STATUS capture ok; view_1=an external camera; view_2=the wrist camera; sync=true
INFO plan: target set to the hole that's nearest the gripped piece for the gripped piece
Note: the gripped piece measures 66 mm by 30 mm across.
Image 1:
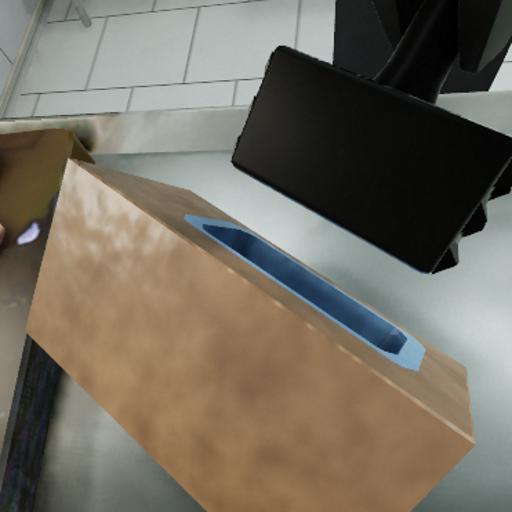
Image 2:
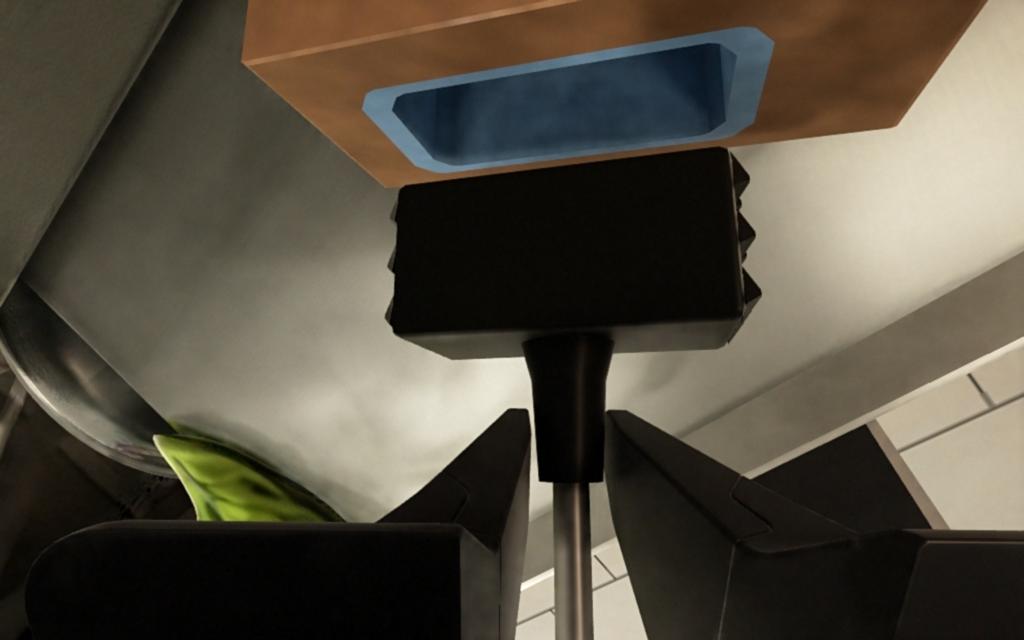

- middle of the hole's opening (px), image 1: (304, 281)
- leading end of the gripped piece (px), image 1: (334, 220)
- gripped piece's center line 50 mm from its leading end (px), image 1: (448, 12)
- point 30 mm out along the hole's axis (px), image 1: (359, 185)
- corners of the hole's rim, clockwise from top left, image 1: (193, 222), (245, 230), (409, 336), (395, 359)
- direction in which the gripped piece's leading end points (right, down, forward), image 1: [-0.43, 0.81, 0.40]
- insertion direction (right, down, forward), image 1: [-0.45, 0.80, 0.39]
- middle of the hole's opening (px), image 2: (560, 115)
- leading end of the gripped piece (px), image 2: (564, 197)
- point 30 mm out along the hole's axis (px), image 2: (562, 251)
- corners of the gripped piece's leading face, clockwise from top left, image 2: (392, 182), (735, 139), (718, 211), (447, 237)
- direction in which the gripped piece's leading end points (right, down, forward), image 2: [0.00, -0.97, 0.22]
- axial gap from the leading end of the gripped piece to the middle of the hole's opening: 19 mm
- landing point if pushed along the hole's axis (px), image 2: (563, 111)
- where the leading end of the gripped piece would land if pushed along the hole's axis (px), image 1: (300, 279)

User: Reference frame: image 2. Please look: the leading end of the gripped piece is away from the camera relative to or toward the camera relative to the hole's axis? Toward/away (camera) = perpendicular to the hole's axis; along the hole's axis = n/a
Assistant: toward

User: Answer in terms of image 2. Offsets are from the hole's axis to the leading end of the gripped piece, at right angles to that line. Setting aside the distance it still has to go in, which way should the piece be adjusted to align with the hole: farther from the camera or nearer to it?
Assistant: Farther

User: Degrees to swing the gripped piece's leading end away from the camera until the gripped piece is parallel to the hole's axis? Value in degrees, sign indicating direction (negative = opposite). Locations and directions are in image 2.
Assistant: -1

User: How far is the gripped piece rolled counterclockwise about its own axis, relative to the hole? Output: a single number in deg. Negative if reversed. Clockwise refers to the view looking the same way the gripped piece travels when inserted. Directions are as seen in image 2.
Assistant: -1

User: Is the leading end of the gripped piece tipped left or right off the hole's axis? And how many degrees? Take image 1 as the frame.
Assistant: right, 1°

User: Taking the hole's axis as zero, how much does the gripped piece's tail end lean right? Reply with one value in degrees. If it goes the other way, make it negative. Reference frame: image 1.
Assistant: -1
